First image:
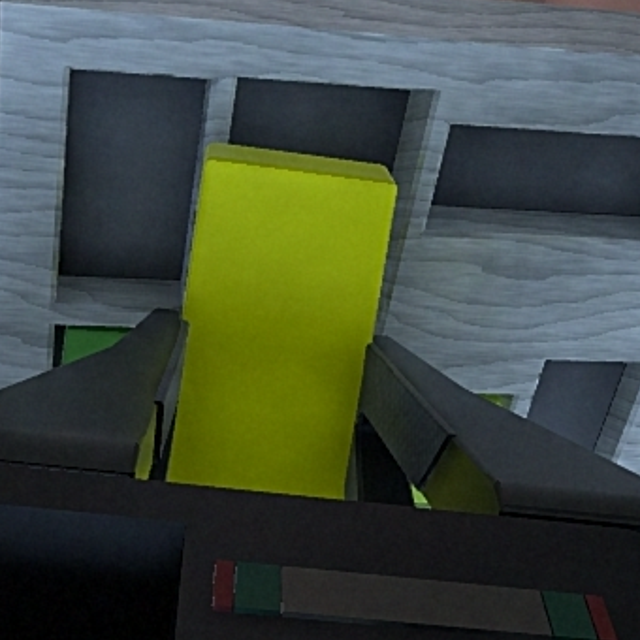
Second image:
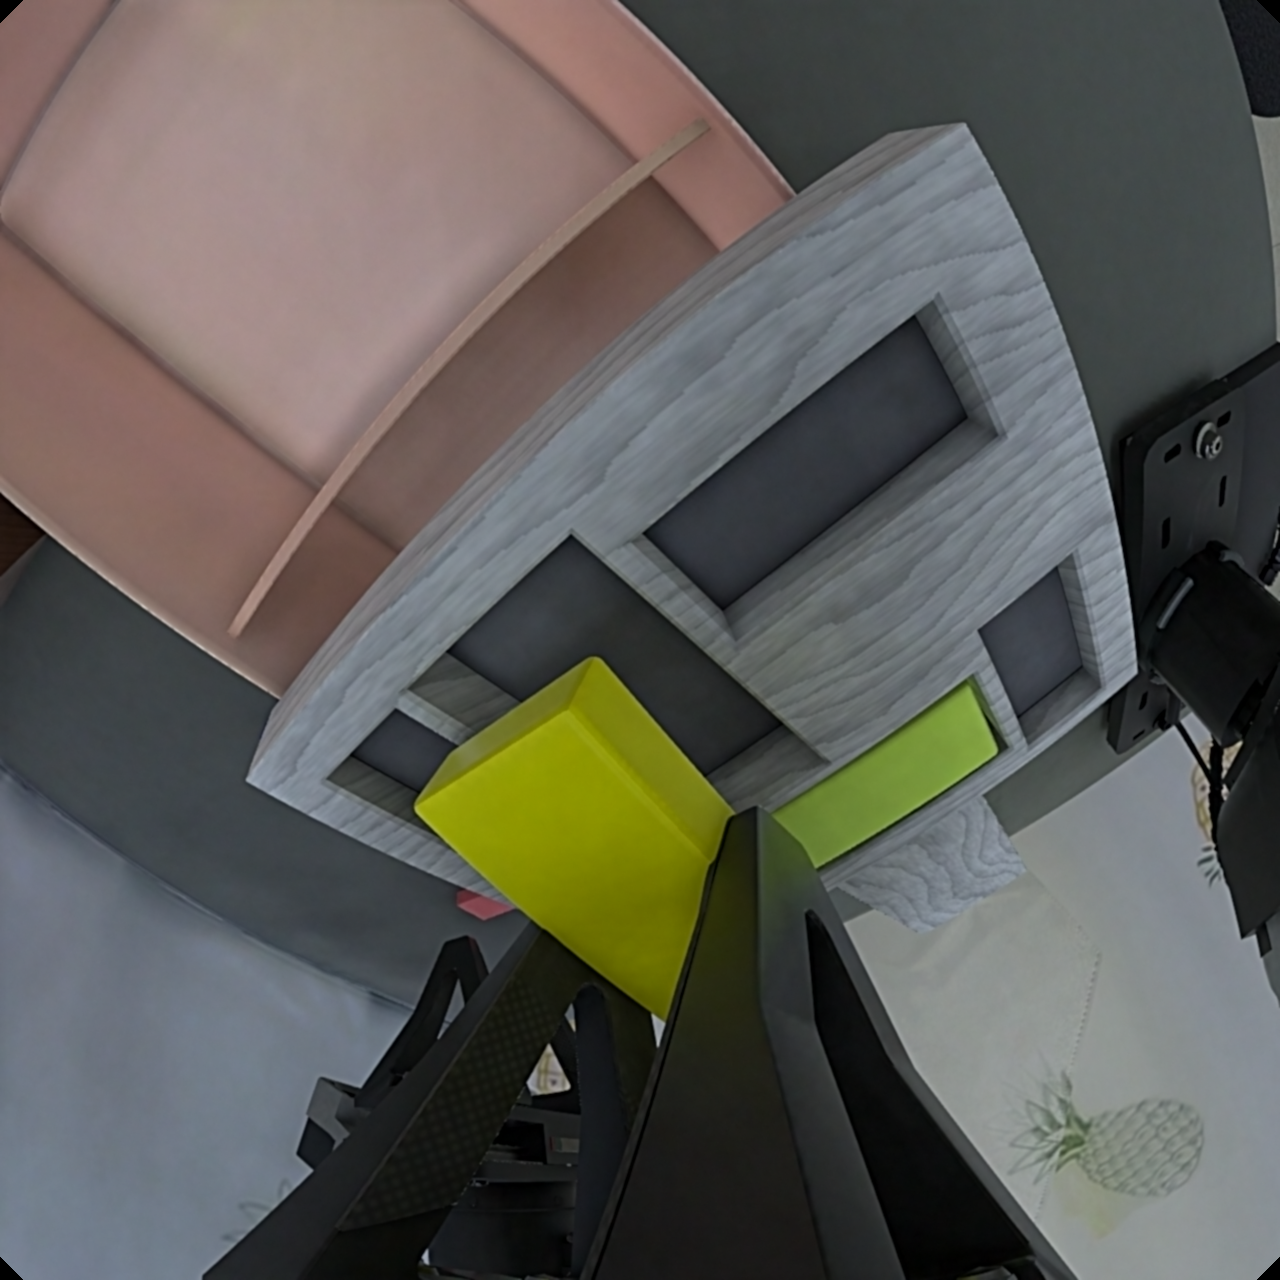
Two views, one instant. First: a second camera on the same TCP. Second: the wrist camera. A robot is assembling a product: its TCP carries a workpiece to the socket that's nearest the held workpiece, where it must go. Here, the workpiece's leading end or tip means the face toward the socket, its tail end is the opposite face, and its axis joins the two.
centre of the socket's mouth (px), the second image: (643, 737)
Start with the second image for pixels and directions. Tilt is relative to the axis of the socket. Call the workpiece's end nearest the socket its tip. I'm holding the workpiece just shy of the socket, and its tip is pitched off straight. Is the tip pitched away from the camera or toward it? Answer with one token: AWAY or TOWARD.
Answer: AWAY
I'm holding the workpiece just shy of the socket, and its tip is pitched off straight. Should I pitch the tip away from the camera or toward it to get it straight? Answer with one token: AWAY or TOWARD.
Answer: TOWARD
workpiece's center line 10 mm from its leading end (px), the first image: (273, 352)
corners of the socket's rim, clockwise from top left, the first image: (235, 76), (439, 91), (370, 380), (193, 376)
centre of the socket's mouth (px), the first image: (308, 242)
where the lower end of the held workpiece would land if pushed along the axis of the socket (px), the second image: (641, 779)
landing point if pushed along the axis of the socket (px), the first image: (263, 274)
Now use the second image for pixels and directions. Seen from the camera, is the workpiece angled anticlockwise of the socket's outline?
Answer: No
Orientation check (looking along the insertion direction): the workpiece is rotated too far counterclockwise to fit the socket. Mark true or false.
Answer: False
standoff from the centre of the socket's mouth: 13.7 mm
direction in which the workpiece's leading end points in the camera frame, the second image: [0.17, -0.42, 0.89]
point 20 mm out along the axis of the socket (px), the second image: (667, 851)
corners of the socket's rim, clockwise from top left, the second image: (401, 693), (571, 531), (830, 763), (685, 854)
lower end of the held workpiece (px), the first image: (271, 329)
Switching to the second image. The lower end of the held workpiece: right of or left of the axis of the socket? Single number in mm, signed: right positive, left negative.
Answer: -1.6
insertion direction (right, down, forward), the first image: [-0.14, -0.51, 0.85]
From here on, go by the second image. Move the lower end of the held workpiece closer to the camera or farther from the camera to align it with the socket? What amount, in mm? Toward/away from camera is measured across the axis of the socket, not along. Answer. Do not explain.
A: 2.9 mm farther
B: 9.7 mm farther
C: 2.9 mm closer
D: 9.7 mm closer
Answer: D
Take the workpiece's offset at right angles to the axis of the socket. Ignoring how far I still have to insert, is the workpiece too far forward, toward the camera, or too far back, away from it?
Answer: It's too far back.
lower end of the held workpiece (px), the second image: (655, 852)
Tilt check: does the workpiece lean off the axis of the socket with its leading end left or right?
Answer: right
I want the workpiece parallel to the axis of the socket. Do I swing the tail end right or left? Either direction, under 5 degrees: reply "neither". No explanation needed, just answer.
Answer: right
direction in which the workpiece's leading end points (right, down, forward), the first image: [-0.09, -0.15, 0.98]
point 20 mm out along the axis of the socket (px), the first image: (324, 323)
